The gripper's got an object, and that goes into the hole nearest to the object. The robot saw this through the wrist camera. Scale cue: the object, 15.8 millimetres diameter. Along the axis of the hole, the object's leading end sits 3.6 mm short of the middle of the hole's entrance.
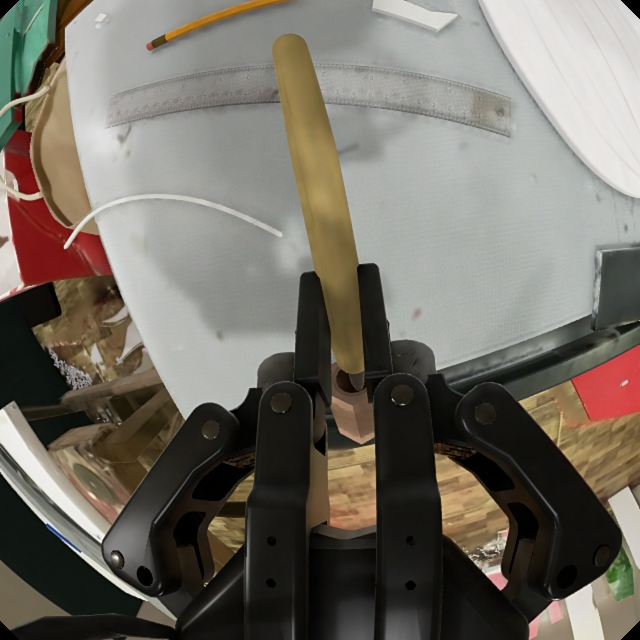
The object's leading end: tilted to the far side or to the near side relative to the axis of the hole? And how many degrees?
5° to the near side
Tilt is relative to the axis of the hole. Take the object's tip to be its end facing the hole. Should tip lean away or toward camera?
away
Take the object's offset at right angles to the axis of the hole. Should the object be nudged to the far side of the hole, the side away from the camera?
Yes
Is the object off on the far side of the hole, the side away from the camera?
No
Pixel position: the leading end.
(358, 387)
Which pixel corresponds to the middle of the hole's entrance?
(353, 377)
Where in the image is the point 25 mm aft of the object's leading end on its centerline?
(352, 351)
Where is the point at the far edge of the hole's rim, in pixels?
(350, 363)
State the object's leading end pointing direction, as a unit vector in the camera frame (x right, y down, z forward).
[0.19, 0.73, 0.65]
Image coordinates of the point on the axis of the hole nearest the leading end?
(352, 373)
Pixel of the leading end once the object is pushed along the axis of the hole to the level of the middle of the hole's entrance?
(359, 391)
